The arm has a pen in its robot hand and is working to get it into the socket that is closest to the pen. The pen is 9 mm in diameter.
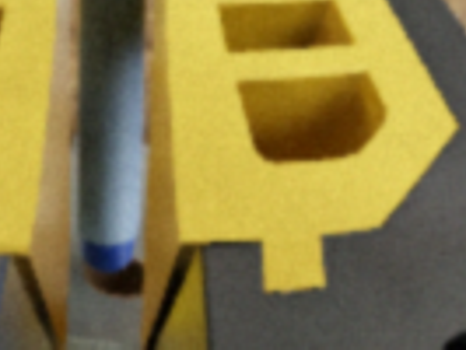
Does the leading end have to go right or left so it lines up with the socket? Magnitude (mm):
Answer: right, 2.7 mm
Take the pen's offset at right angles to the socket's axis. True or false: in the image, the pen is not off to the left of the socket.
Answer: False
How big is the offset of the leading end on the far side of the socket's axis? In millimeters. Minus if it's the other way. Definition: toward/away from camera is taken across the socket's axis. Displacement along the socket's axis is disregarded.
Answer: 0.4
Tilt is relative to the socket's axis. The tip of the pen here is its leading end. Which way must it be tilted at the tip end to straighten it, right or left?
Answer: left
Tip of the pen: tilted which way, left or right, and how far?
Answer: 9° to the right
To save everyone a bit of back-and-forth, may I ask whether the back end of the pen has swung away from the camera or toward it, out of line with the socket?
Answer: Toward
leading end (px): x=107, y=260
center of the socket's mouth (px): x=120, y=275
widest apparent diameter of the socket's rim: 67 px
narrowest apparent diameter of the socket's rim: 38 px
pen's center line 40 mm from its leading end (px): x=111, y=42
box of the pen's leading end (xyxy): [81, 246, 131, 275]
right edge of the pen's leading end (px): x=132, y=263
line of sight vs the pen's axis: 50 degrees
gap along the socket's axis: 2.3 mm
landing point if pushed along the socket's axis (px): x=104, y=270
